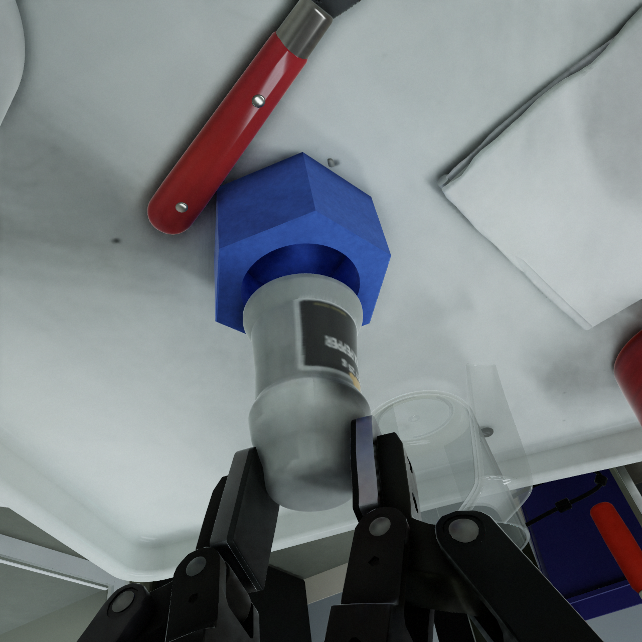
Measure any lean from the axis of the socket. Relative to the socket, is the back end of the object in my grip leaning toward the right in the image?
No
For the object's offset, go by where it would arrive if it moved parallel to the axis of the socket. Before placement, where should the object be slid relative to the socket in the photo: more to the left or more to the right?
It should be slid more to the right.
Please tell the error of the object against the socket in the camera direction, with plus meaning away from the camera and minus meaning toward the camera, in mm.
+4.7 mm
